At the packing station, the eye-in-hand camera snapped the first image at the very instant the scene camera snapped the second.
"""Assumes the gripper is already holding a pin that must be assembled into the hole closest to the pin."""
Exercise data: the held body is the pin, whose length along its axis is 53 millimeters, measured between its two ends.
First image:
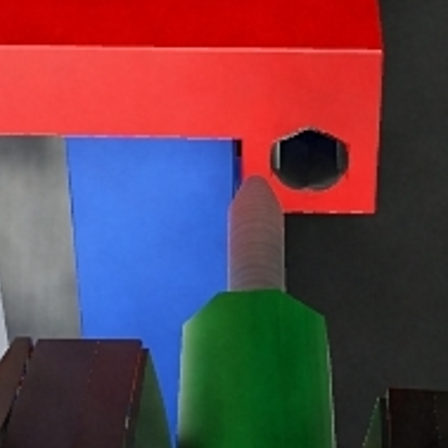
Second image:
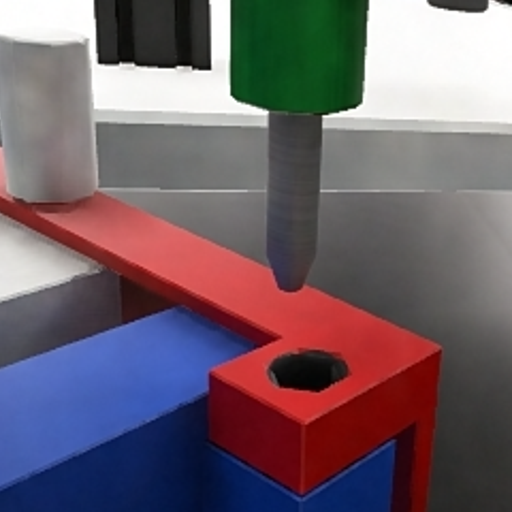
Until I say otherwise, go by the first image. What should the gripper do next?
Move the pin 6.2 mm right and 2.9 mm to the far side. Then slide it straight in.
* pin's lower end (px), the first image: [255, 183]
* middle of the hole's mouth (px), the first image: [309, 161]
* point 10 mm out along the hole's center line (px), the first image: [310, 216]
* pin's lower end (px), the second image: [290, 288]
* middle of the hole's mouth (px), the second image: [307, 369]
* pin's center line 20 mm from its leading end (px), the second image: [295, 133]
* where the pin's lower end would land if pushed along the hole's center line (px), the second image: [289, 342]
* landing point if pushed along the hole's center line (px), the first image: [256, 142]
